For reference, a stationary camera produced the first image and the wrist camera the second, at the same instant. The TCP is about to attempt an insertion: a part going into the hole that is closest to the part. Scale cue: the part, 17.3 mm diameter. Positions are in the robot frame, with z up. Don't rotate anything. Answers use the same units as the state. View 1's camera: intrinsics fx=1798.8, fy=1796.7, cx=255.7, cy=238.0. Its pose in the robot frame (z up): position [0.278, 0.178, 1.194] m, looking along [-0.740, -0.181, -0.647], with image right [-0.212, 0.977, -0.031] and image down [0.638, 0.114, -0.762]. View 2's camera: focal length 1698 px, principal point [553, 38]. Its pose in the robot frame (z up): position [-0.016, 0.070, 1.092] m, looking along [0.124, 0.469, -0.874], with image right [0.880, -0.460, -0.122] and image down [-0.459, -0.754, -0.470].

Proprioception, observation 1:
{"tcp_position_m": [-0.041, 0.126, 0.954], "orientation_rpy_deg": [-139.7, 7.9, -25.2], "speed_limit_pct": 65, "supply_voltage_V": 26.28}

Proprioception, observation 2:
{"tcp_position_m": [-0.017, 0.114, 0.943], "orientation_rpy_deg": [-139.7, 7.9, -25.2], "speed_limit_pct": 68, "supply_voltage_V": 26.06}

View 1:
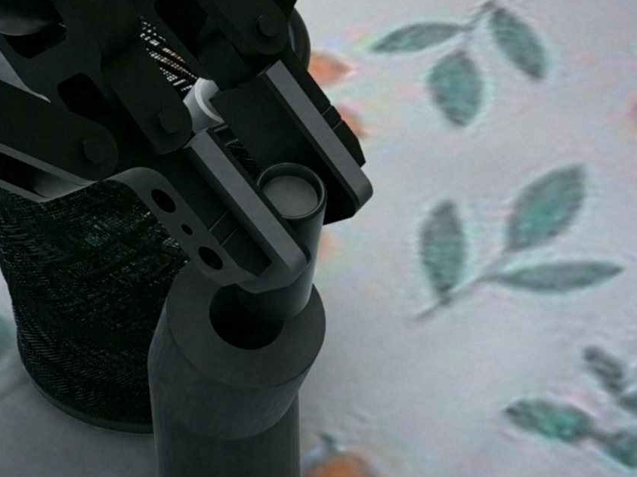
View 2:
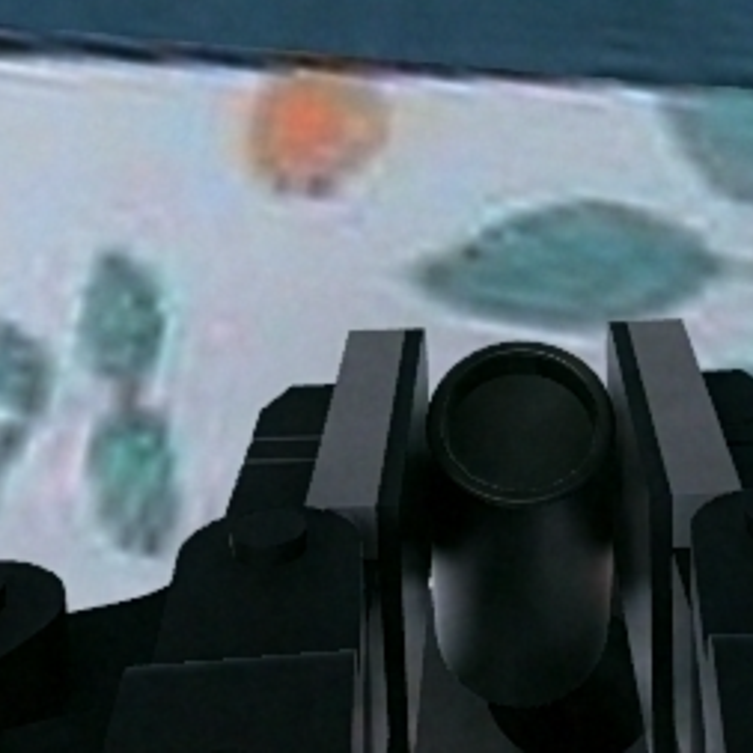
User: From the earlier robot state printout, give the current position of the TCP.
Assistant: [-0.017, 0.114, 0.943]
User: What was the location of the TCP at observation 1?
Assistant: [-0.041, 0.126, 0.954]
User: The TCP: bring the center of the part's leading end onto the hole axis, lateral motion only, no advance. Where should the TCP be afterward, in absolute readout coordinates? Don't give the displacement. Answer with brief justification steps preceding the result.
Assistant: Now at [-0.017, 0.114, 0.943]
Move by [0.004, -0.004, 0.000]
x: -0.017 + 0.004 = -0.013
y: 0.114 - 0.004 = 0.110
z: 0.943 + 0.000 = 0.943
Answer: [-0.013, 0.110, 0.943]
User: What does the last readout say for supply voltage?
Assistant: 26.06 V
